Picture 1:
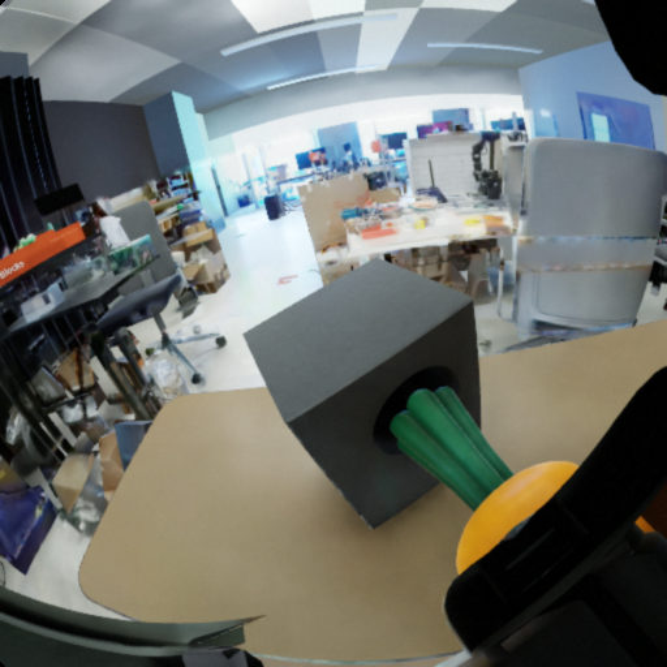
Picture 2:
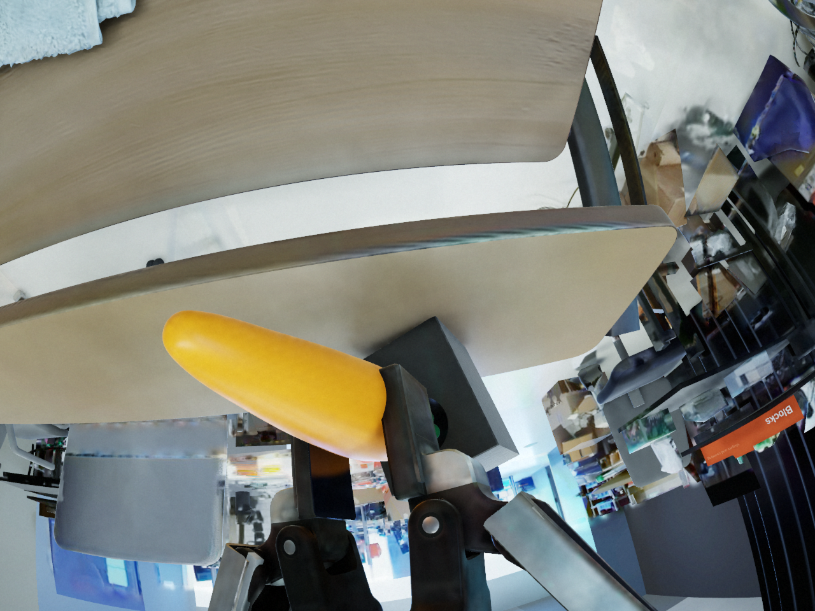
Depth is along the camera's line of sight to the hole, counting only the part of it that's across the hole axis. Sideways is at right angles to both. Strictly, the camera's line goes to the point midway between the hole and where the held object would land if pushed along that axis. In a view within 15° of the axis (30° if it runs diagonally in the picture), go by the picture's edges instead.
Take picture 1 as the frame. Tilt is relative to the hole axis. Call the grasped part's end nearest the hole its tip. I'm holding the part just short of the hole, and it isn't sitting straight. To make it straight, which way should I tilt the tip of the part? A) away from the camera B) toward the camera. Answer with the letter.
B

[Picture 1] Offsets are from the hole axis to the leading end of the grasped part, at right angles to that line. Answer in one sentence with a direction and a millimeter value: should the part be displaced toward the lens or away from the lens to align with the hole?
It should be displaced 3 mm away from the lens.

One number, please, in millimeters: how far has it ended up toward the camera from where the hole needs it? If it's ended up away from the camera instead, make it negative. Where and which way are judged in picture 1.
+3 mm
